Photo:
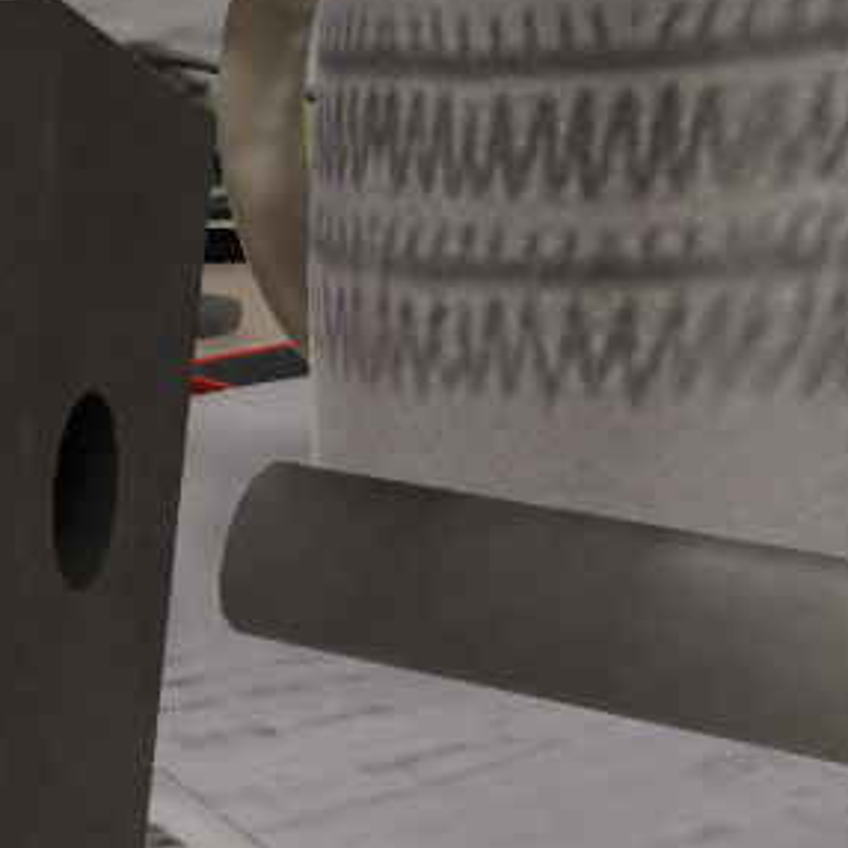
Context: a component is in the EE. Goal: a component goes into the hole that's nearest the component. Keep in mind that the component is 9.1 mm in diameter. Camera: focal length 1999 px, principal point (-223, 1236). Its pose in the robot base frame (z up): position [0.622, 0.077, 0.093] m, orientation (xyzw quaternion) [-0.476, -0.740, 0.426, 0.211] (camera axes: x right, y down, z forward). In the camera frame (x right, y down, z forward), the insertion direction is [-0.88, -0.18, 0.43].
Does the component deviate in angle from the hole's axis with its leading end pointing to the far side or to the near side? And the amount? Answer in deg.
far side, 6°
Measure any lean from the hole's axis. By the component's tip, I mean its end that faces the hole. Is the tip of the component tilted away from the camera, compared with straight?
Yes
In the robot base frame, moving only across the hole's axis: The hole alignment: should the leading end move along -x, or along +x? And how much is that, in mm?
-x, 0.7 mm
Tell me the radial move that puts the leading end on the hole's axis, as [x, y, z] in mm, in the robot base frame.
[-0.7, 0.0, 2.3]
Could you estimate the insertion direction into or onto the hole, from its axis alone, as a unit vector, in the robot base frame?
[0.00, -1.00, 0.00]
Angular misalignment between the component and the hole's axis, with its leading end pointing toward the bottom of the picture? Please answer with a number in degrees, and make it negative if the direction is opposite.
-8
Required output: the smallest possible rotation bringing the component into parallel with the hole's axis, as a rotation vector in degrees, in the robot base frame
[6, 0, 8]
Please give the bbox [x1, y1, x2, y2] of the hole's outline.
[53, 391, 117, 590]
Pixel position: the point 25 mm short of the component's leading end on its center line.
(729, 639)
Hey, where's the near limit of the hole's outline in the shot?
(53, 490)
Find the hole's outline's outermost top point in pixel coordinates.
(94, 389)
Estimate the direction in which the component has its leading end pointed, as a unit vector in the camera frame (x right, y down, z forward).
[-0.82, -0.34, 0.46]
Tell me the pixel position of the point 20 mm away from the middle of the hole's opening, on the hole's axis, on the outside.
(456, 502)
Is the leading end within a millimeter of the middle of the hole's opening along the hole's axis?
no
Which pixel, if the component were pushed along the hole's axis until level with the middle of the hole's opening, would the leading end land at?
(82, 539)
